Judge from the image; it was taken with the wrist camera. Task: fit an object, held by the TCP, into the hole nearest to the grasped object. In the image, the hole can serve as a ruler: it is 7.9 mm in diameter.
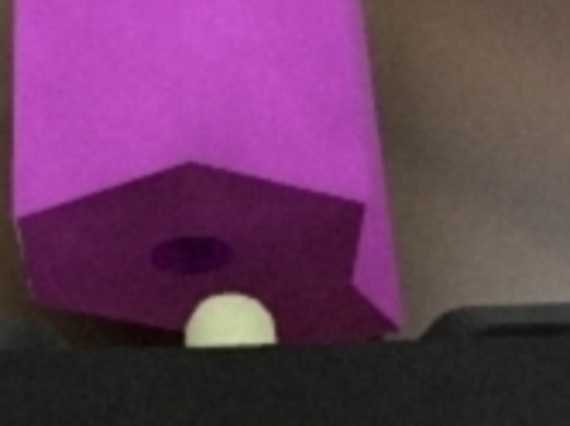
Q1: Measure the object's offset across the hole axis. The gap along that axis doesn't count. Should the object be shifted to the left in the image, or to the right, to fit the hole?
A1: It should be shifted to the left.

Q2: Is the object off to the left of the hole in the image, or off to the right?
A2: It's off to the right.

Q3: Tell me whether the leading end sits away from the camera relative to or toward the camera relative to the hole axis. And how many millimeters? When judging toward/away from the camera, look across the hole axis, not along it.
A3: 8.7 mm toward

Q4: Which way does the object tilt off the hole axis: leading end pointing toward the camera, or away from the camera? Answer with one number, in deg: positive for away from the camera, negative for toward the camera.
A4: +7

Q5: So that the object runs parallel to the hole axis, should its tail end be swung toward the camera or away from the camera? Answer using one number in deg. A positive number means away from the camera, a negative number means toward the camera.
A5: +7
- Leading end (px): (229, 306)
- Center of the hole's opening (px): (191, 255)
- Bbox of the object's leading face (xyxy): [189, 284, 269, 327]
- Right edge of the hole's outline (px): (235, 253)
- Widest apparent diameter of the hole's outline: 86 px
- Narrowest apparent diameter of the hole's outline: 38 px
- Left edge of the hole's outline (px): (147, 258)
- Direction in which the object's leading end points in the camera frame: [0.00, -0.76, 0.65]
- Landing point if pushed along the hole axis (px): (223, 209)
